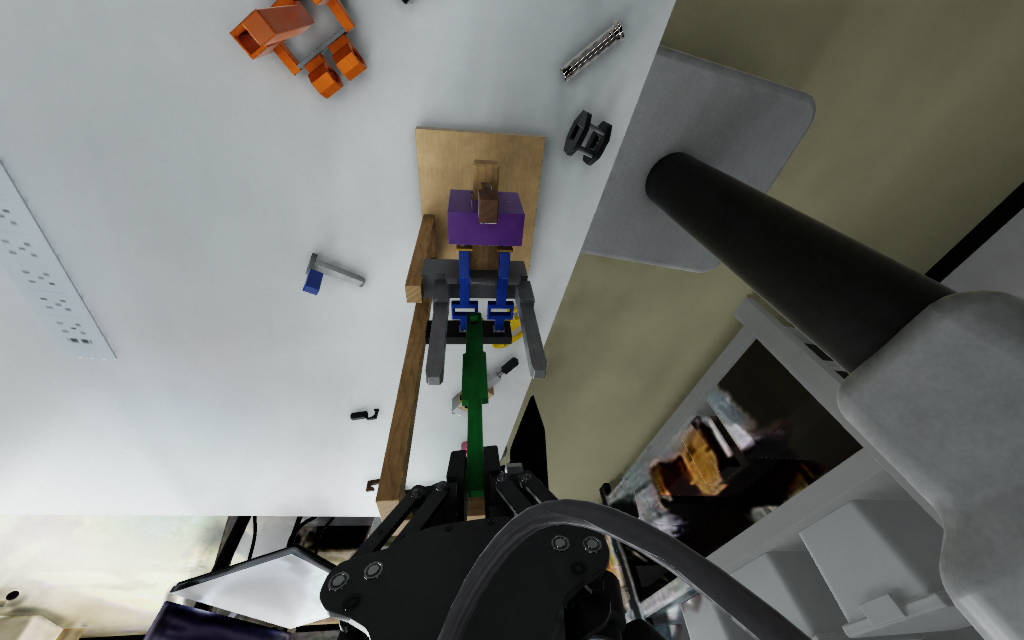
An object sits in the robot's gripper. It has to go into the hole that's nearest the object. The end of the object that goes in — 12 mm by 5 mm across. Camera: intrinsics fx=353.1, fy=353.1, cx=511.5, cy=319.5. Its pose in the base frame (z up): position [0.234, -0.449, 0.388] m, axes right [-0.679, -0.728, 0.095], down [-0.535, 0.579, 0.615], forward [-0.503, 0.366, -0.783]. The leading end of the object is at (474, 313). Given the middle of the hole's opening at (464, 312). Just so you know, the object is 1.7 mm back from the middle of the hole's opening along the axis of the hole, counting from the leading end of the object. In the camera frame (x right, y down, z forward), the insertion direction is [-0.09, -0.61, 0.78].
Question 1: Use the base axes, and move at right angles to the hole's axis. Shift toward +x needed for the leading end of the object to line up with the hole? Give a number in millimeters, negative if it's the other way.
6

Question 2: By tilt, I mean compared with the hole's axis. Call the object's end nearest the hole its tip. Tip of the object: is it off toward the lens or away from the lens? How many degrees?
Away from the lens, 6°

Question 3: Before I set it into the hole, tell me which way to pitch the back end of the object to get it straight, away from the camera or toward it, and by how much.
Away from the camera by 6°

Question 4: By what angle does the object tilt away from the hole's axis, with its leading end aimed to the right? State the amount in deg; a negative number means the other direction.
0

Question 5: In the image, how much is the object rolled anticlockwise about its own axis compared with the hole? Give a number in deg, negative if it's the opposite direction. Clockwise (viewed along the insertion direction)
6

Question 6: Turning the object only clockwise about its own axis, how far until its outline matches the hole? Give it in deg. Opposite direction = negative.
6

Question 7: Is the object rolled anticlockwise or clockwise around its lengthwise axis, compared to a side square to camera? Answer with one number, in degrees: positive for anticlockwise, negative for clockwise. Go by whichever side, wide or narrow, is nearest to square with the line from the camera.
5

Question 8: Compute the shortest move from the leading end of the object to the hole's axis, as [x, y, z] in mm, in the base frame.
[6.0, 5.2, 0.0]

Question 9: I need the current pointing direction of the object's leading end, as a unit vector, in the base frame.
[-0.07, 0.07, -0.99]
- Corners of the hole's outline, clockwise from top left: (453, 308), (475, 308), (475, 315), (454, 315)
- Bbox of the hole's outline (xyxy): [453, 308, 475, 315]
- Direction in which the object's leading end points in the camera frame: [-0.09, -0.53, 0.84]
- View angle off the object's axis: 31°
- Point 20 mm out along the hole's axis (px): (464, 327)
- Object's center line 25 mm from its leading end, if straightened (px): (474, 332)
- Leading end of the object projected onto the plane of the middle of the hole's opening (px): (474, 312)
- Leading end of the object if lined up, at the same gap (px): (464, 313)
